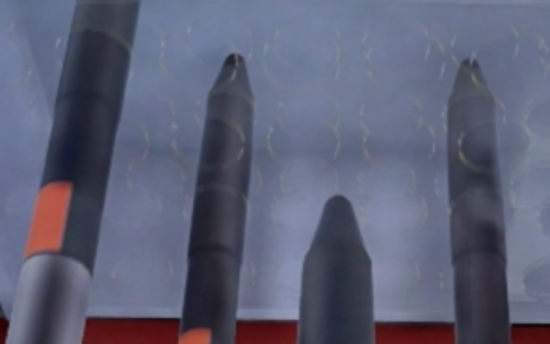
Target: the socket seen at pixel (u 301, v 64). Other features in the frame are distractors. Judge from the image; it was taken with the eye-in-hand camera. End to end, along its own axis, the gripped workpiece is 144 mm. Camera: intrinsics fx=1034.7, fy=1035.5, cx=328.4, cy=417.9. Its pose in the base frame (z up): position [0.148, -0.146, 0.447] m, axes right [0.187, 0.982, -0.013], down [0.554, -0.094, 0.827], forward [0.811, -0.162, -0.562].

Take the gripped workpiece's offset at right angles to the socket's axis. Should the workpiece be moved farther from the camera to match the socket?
No
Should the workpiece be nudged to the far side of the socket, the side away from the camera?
No
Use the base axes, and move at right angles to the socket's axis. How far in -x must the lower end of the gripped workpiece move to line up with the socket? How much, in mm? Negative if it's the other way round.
4
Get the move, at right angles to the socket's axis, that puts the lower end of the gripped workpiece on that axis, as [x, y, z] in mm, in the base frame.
[-4.2, -5.6, 0.0]
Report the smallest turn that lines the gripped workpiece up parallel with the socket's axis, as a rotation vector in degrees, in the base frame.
[0, 0, 0]
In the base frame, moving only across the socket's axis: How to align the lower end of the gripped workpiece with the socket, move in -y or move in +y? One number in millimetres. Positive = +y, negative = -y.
-6
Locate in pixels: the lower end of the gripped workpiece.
[338, 200]
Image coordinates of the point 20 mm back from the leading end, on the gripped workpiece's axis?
[336, 300]
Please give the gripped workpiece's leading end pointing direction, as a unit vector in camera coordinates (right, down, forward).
[0.02, -0.83, 0.56]
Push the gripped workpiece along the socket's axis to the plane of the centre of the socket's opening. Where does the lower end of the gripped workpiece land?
[339, 80]
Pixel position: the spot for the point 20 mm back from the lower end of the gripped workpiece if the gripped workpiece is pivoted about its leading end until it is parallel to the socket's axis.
[337, 300]
